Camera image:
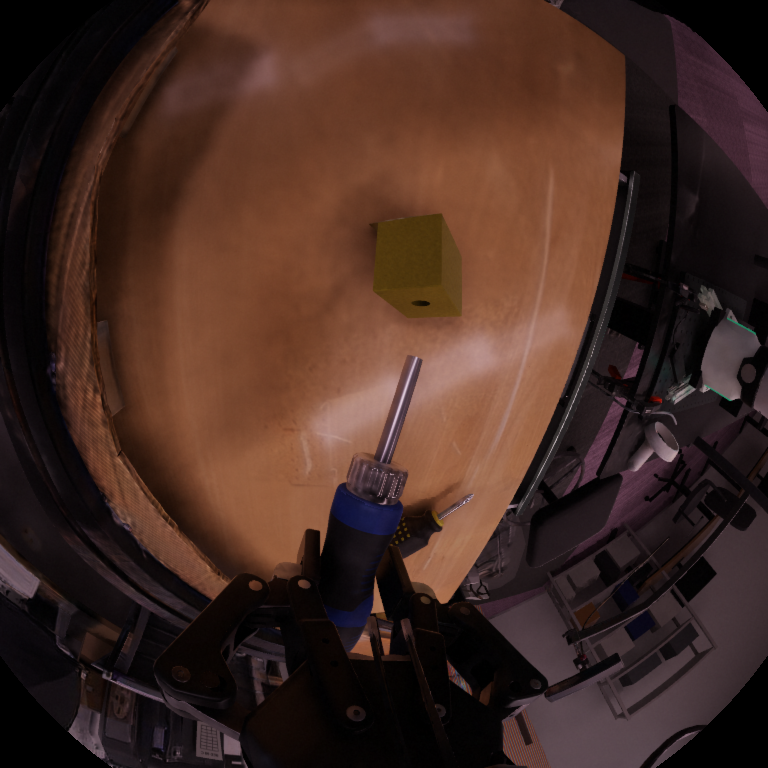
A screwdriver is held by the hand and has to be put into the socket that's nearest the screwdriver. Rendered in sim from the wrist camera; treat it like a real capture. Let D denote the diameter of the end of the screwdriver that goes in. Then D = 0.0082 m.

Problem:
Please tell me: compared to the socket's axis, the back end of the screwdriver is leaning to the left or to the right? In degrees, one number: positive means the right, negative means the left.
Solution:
-14
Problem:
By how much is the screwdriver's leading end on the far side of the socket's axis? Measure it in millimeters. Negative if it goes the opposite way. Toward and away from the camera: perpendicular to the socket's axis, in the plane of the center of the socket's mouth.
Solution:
+1.6
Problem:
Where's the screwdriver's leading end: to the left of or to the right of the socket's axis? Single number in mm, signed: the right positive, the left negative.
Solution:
-1.6
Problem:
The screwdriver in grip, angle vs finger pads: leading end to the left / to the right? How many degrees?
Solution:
0°
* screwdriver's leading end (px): (415, 357)
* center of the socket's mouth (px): (420, 303)
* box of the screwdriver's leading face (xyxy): [407, 354, 422, 360]
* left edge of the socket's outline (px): (411, 303)
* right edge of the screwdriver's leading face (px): (422, 360)
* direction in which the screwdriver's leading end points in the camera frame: [0.30, -0.95, 0.05]
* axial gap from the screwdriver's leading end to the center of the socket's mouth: 26.5 mm
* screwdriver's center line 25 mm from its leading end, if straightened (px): (412, 410)
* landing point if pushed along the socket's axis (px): (417, 304)
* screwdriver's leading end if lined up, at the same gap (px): (418, 357)
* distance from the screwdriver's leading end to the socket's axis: 2.3 mm
